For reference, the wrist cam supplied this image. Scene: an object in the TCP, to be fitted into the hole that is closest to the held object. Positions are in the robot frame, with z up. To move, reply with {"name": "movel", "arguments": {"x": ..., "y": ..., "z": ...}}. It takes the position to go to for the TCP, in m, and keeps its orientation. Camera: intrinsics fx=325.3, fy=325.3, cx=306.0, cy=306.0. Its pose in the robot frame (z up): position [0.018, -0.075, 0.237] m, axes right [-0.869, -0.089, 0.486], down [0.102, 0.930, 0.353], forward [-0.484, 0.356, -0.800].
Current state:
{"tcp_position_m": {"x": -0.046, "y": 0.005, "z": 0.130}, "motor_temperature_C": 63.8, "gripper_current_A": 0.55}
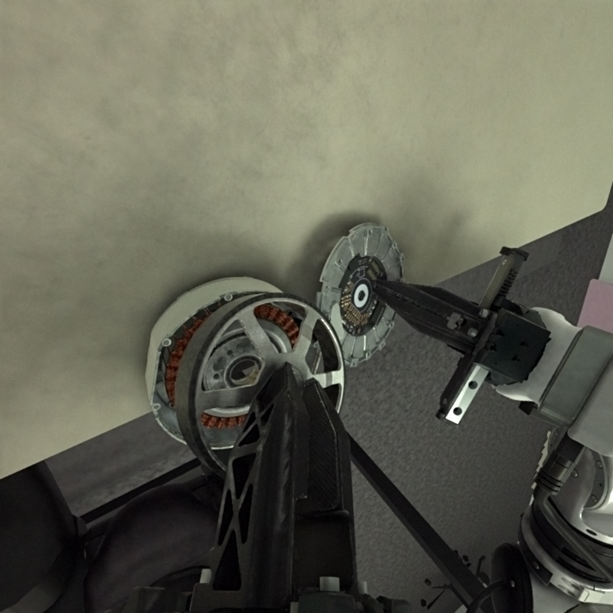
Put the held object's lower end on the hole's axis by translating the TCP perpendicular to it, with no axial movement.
{"name": "movel", "arguments": {"x": -0.046, "y": 0.008, "z": 0.130}}
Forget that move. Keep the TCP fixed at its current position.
{"name": "movel", "arguments": {"x": -0.046, "y": 0.005, "z": 0.130}}
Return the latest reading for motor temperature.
63.8 C
